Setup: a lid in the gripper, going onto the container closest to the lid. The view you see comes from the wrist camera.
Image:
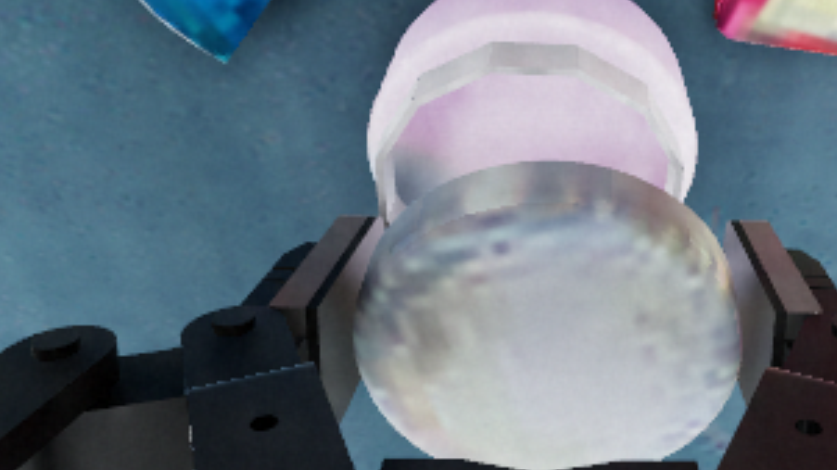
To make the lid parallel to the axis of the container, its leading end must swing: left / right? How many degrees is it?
0 deg
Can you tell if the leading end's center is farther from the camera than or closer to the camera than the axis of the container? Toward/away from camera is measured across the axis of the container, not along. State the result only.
Farther
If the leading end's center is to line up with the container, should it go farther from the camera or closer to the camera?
Closer
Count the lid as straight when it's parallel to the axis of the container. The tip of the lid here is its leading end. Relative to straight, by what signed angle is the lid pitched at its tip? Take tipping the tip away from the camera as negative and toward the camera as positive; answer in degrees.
-3°
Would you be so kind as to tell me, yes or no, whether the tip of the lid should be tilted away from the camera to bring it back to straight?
No
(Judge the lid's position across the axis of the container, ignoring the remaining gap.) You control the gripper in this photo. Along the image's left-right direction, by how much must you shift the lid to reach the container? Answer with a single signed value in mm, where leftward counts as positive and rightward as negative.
+4.4 mm
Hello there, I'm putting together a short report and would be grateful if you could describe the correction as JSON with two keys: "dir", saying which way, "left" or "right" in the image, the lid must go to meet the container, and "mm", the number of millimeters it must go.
{"dir": "left", "mm": 4.4}
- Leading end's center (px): [550, 312]
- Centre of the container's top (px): [529, 196]
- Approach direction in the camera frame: [-0.02, -0.54, 0.84]
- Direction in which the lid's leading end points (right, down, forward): [-0.02, -0.50, 0.87]
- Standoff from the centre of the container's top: 18.6 mm
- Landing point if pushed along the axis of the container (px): [552, 235]
